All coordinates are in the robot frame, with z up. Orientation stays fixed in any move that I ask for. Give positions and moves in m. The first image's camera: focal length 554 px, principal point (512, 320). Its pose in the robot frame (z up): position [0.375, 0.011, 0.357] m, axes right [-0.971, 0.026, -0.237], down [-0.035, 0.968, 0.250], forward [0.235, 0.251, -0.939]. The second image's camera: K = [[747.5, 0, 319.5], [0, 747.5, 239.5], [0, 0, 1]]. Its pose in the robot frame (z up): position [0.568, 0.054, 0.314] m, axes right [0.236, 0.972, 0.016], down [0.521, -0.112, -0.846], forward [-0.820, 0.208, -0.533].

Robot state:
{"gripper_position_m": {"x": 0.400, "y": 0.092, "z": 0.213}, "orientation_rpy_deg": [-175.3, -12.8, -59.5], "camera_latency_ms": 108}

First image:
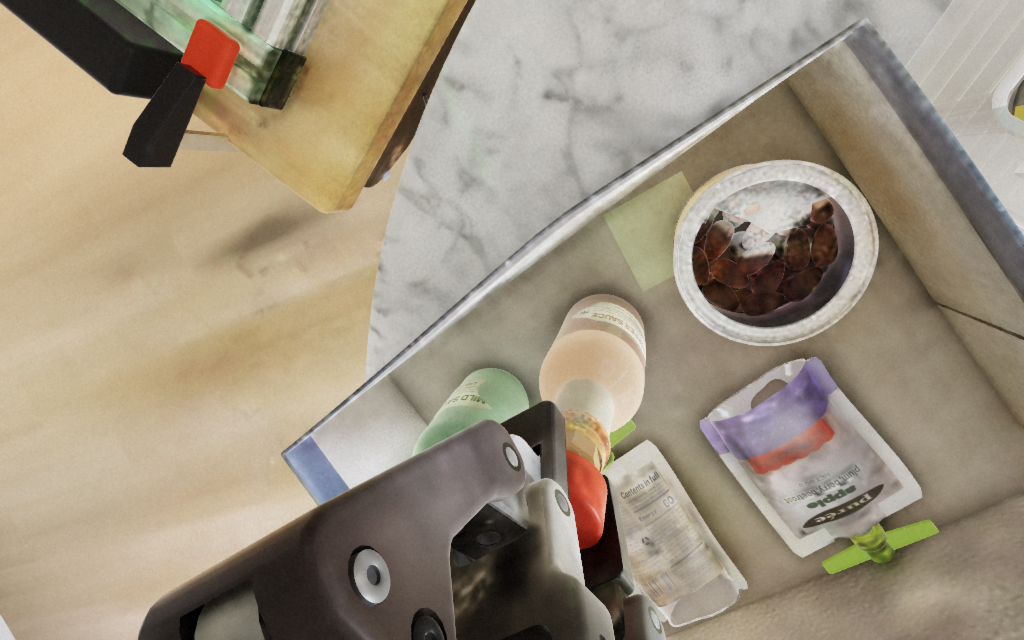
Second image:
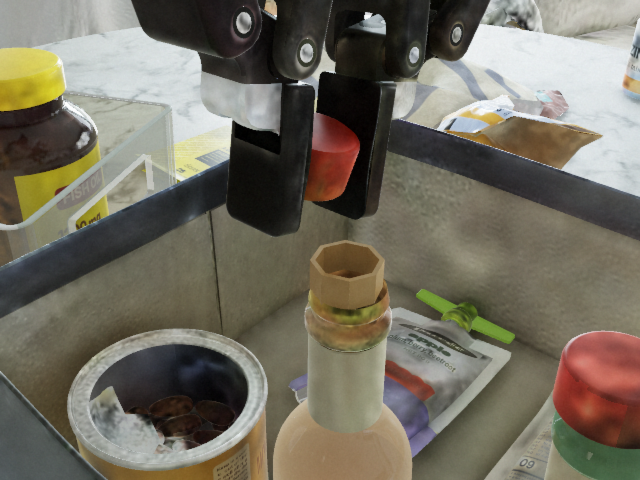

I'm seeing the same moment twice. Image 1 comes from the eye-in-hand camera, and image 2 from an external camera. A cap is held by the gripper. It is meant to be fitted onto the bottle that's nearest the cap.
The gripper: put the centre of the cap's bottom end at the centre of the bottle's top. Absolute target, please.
{"x": 0.403, "y": 0.105, "z": 0.186}
